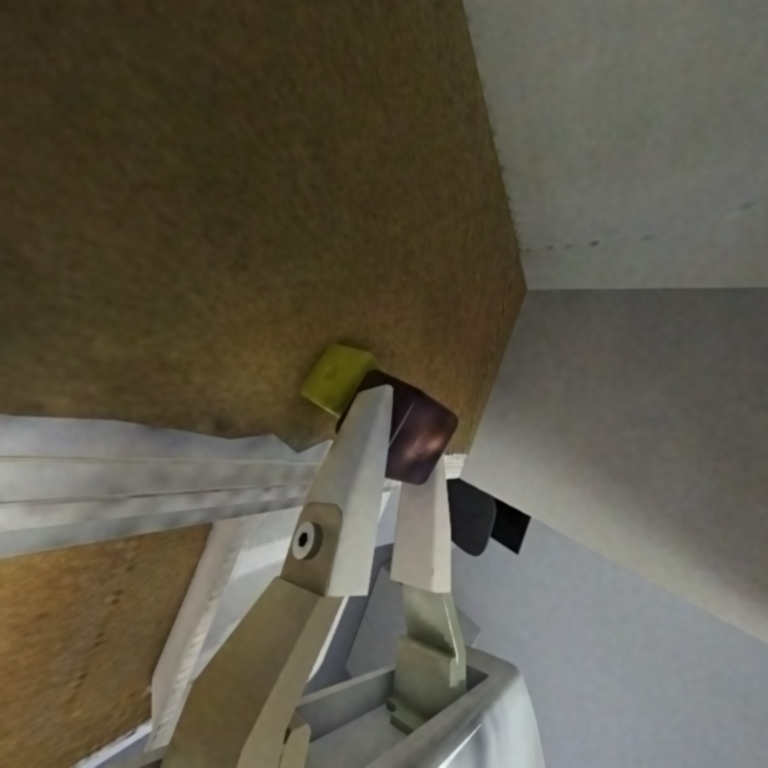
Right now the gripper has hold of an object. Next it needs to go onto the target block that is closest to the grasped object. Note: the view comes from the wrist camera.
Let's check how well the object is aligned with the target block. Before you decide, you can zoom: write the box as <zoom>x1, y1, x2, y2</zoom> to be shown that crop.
<zoom>270, 320, 450, 500</zoom>
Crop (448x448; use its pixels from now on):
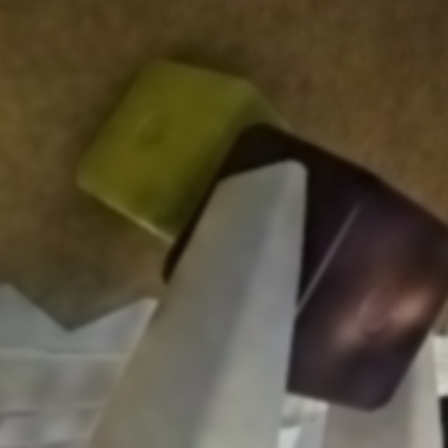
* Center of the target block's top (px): (252, 189)
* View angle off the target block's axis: 47.4°
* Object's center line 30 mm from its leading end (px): (357, 294)
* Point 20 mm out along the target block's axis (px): (323, 217)

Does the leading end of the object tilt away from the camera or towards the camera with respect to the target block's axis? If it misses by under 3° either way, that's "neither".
Away
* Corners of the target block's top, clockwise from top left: (250, 80), (324, 161), (254, 285), (160, 225)
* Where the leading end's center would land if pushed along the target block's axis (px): (237, 213)
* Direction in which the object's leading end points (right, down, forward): [-0.56, -0.30, 0.77]

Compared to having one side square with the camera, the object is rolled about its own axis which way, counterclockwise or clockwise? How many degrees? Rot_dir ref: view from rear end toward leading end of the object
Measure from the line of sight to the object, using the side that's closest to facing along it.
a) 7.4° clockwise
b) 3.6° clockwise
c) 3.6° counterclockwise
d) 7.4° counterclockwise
d

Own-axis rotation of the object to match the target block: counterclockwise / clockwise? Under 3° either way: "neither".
Clockwise

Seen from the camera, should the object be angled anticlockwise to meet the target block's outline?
No

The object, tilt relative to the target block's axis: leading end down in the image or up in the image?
Up

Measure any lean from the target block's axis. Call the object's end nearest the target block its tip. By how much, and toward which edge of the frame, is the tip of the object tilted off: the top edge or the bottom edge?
7.5° toward the top edge

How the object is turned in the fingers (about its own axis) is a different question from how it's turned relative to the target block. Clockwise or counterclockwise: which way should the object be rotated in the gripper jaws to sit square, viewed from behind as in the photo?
Clockwise

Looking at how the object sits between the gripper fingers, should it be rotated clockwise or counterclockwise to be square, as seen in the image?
Clockwise
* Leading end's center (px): (260, 224)
